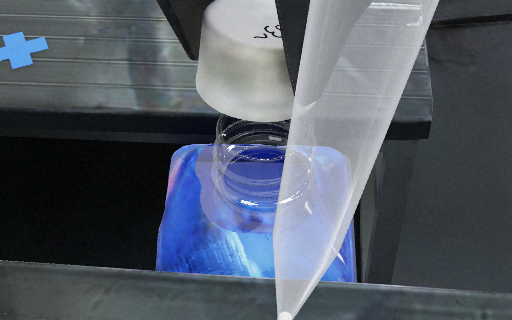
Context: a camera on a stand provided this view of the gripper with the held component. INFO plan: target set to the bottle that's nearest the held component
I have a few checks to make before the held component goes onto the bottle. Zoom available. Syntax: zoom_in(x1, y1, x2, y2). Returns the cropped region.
zoom_in(190, 0, 420, 230)
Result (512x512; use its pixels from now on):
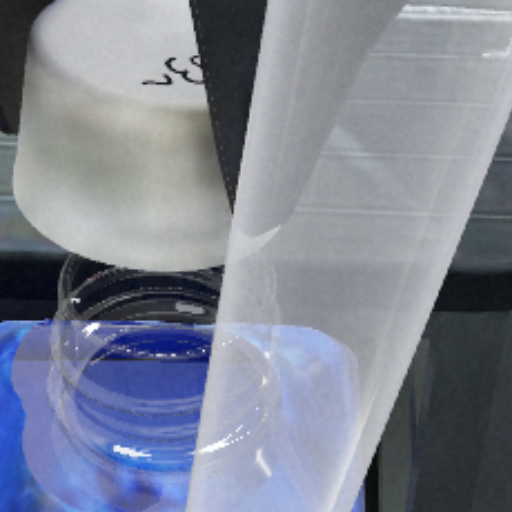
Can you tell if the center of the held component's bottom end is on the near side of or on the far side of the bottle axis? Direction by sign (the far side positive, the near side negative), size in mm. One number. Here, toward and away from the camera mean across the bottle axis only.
1.4
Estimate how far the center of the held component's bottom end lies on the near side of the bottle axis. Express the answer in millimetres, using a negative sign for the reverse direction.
-1.4
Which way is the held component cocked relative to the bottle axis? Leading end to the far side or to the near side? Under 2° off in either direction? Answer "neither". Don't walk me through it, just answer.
Near side
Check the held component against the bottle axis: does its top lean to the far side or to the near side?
Far side
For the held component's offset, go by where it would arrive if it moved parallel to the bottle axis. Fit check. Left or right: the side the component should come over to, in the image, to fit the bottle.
Right
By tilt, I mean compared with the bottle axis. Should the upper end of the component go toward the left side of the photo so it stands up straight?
Yes
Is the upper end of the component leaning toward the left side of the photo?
No
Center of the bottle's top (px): (167, 279)
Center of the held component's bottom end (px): (149, 194)
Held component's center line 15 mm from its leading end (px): (159, 105)
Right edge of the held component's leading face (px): (284, 204)
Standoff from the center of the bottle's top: 16.6 mm
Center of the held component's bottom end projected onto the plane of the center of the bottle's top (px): (150, 273)
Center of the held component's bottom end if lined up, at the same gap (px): (166, 200)
